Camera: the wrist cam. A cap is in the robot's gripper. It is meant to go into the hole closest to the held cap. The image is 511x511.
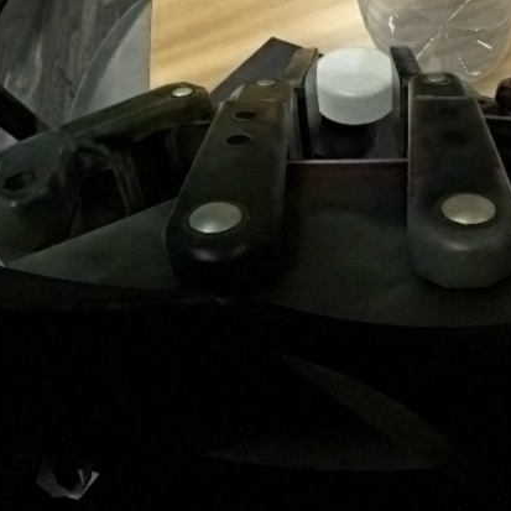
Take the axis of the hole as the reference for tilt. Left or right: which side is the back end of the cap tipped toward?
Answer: Left
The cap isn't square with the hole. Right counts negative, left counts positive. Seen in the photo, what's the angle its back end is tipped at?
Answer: 10°
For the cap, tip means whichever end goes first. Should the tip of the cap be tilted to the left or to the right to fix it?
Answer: The tip should be tilted to the left.
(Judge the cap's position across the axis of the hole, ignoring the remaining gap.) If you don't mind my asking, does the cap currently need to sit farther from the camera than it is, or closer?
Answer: closer
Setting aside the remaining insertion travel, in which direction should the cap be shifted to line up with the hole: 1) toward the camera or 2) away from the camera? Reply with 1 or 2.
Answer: 1
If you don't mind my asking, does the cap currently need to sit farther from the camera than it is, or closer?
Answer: closer
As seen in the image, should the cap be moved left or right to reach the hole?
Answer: Left
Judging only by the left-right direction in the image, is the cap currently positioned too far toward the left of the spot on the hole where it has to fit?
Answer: No
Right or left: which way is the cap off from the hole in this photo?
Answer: It's off to the right.
